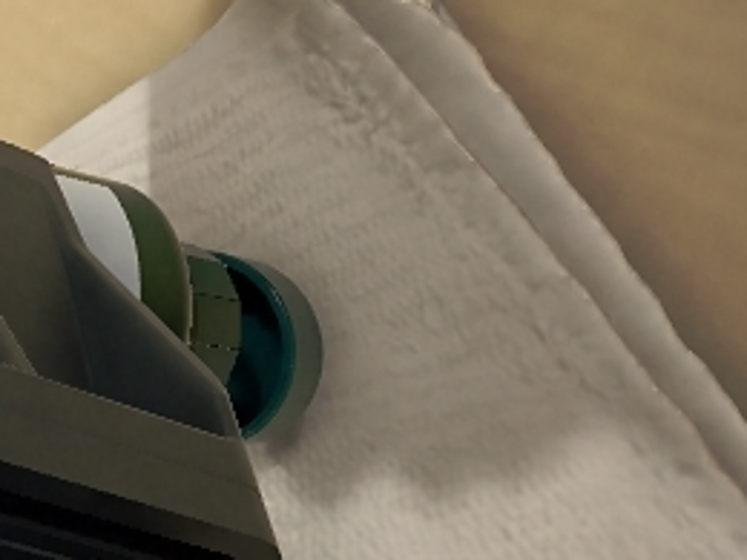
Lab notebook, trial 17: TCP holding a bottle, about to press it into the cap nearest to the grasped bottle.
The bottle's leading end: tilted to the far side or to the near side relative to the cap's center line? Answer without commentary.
near side
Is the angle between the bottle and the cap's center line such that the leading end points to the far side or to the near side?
near side
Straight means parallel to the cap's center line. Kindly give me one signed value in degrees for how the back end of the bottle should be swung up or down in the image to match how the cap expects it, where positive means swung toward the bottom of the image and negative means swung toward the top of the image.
+4°
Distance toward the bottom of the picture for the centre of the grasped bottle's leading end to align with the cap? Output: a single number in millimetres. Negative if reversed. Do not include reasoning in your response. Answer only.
+3.0
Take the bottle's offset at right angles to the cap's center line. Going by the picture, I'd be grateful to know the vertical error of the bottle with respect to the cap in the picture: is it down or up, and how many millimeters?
Up, 3.0 mm
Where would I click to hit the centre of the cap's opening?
[198, 348]
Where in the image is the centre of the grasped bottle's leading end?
[178, 331]
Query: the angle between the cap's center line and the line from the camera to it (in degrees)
26 degrees
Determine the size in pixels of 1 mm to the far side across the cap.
4.7
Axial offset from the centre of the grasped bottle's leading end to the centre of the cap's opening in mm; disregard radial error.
8.8 mm
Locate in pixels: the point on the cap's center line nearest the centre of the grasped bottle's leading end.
[177, 347]
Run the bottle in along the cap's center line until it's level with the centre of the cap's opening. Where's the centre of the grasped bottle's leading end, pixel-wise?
[199, 332]
